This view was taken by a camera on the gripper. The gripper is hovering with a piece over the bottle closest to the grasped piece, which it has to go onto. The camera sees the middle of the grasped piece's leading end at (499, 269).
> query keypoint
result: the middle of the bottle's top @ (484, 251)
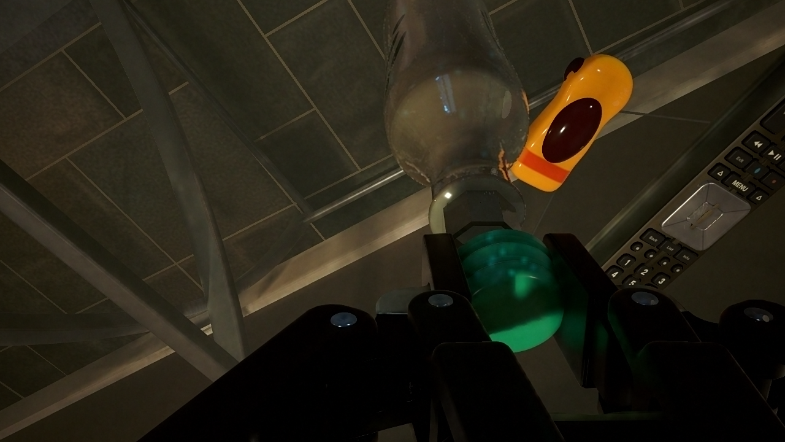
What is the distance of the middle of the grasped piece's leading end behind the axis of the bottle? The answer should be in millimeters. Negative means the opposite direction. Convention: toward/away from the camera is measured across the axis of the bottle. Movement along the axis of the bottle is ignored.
1.7
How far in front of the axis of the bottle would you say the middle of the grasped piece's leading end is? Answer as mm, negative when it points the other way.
-1.7
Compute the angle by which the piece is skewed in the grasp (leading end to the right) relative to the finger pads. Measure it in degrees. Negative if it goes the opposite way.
0.7
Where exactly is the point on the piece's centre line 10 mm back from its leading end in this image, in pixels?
(506, 297)
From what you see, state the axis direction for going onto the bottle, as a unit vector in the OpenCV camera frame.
[-0.02, -0.60, 0.80]
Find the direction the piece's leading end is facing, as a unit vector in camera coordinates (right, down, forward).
[-0.02, -0.58, 0.81]
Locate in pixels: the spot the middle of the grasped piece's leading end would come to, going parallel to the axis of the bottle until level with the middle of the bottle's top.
(496, 254)
